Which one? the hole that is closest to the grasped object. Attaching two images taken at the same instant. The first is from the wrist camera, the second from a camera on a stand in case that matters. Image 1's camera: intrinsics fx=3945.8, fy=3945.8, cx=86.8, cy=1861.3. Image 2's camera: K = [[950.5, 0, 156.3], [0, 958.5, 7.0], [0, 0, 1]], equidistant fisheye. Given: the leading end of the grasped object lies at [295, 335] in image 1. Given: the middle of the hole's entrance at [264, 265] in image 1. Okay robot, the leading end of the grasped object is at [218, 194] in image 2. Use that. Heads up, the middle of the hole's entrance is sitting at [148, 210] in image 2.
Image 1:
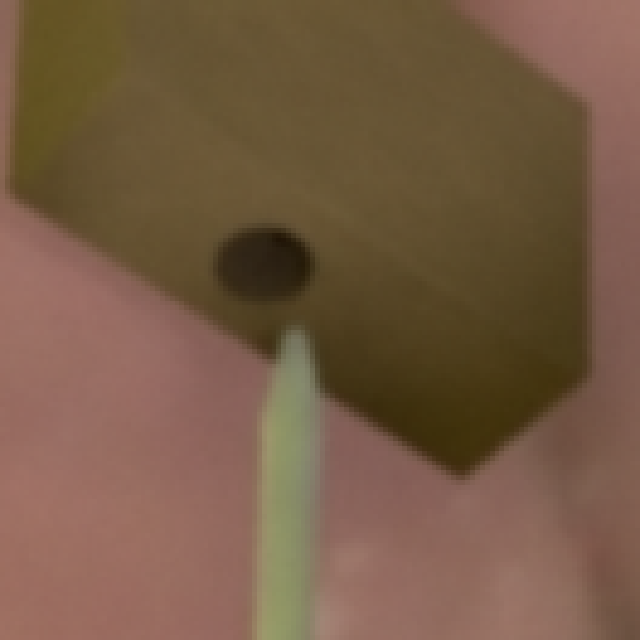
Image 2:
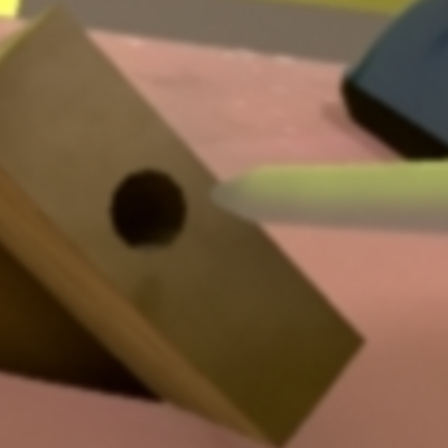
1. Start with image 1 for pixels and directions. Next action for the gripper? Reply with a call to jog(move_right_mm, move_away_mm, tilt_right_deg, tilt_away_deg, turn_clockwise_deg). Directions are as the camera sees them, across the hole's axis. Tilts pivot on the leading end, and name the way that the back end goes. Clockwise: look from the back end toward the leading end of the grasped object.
jog(-2.5, 1.6, 0, -2, 0)
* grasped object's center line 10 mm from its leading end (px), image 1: [291, 444]
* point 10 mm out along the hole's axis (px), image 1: [259, 368]
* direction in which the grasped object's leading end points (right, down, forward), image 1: [0.05, -0.93, 0.38]
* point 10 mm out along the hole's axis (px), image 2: [197, 211]
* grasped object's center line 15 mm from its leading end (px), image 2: [318, 197]
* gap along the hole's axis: 8.4 mm
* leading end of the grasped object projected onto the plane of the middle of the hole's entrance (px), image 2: [176, 195]
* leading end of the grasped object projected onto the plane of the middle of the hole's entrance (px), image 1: [298, 249]
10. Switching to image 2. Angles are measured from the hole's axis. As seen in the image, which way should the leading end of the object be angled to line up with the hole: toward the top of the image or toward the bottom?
bottom
